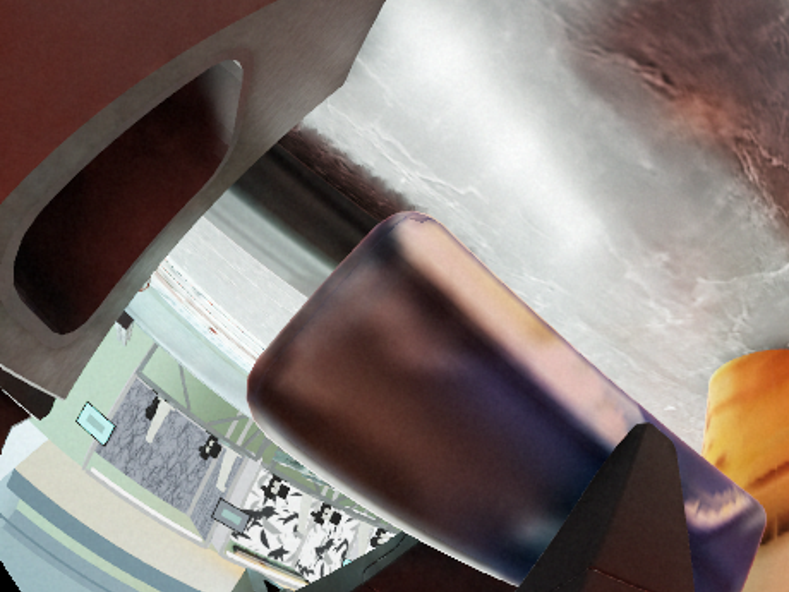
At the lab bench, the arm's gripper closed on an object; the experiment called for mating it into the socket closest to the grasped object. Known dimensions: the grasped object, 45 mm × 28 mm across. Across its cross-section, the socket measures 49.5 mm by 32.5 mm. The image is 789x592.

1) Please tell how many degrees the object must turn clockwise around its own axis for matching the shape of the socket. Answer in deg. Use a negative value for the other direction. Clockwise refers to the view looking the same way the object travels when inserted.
13

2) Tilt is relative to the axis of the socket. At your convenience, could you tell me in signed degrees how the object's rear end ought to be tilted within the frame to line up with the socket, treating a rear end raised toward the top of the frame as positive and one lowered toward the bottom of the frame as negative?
+9°

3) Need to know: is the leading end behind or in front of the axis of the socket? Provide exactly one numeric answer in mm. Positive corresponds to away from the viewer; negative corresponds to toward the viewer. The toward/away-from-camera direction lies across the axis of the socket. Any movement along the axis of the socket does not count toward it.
7.5

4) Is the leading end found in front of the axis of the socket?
No
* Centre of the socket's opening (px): [139, 196]
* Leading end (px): [314, 294]
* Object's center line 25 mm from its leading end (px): [424, 390]
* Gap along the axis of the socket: 32.2 mm
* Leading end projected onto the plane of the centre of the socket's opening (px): [173, 181]
